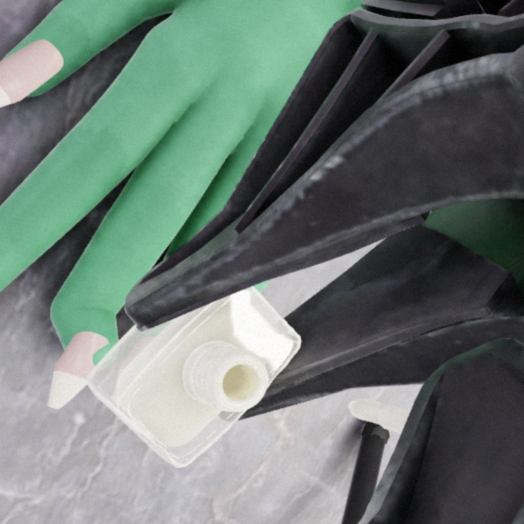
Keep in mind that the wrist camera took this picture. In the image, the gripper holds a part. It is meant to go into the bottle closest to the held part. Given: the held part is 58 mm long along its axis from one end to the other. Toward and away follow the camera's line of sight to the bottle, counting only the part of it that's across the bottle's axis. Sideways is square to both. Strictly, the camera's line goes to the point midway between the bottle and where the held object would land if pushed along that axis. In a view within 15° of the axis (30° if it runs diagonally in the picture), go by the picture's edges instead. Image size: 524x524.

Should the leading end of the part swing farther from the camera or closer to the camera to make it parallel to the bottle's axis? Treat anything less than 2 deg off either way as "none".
none
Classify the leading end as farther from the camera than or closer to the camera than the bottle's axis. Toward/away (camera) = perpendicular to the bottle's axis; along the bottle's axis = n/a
farther
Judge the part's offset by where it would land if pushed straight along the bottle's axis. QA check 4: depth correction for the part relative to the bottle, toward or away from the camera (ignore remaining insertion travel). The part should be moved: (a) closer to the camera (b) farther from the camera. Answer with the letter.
a
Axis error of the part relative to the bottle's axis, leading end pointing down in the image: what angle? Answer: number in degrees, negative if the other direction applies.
-1
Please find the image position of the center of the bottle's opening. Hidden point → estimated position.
(241, 382)
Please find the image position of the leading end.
(354, 405)
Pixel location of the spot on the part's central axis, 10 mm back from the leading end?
(386, 416)
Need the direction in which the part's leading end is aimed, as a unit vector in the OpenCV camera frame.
[-0.53, -0.02, 0.85]
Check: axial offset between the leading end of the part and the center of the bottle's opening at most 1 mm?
no
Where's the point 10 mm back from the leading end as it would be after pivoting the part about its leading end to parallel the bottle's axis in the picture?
(385, 414)
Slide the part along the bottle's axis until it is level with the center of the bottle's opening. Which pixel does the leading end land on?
(285, 384)
